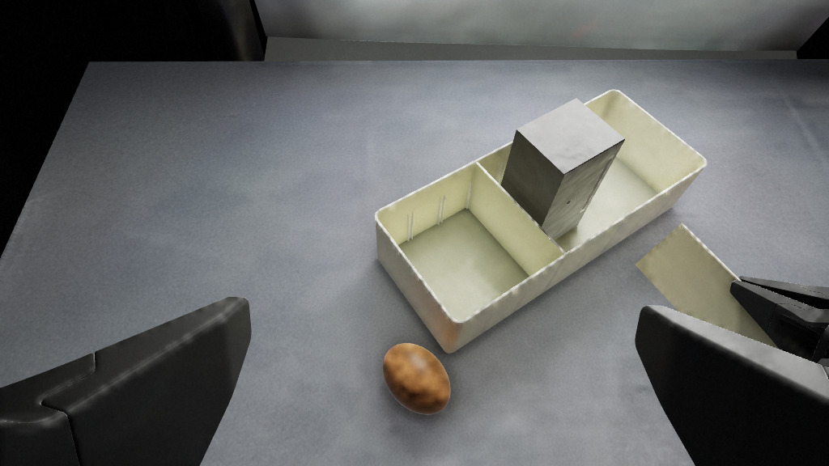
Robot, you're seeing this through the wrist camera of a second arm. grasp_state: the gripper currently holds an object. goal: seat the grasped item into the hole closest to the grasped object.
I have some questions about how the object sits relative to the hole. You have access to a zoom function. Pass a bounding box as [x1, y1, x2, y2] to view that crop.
[549, 100, 829, 380]
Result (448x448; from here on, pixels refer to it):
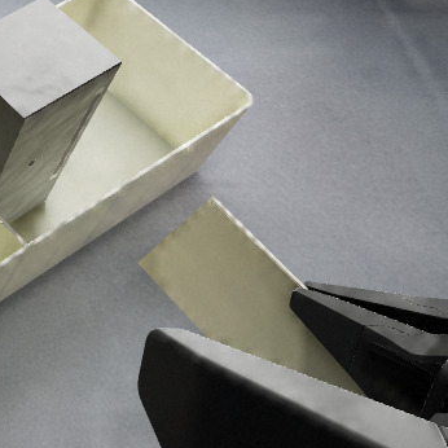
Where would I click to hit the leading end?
[172, 231]
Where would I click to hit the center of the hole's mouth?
[74, 136]
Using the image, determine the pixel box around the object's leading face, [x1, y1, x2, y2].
[137, 195, 213, 262]
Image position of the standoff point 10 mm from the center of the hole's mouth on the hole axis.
[88, 149]
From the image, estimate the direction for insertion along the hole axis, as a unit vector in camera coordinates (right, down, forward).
[-0.56, -0.71, 0.43]
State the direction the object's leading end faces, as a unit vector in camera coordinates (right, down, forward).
[-0.56, -0.75, 0.35]
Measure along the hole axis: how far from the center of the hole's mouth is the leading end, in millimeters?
68 mm
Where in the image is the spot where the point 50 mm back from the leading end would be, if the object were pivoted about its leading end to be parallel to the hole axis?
[252, 305]
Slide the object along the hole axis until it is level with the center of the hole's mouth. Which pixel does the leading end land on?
[75, 141]
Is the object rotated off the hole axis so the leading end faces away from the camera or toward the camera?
Toward
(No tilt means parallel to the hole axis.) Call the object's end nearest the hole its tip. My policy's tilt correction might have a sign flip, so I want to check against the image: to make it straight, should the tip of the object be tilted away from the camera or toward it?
The tip should be tilted away from the camera.
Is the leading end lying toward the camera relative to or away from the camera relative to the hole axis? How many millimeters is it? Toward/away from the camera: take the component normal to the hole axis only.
Can't tell exactly from this view: somewhere between 1 mm away and 12 mm away. I'd look again from closer, or from another side.
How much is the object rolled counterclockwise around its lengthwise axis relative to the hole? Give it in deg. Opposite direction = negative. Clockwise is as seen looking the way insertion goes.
-5
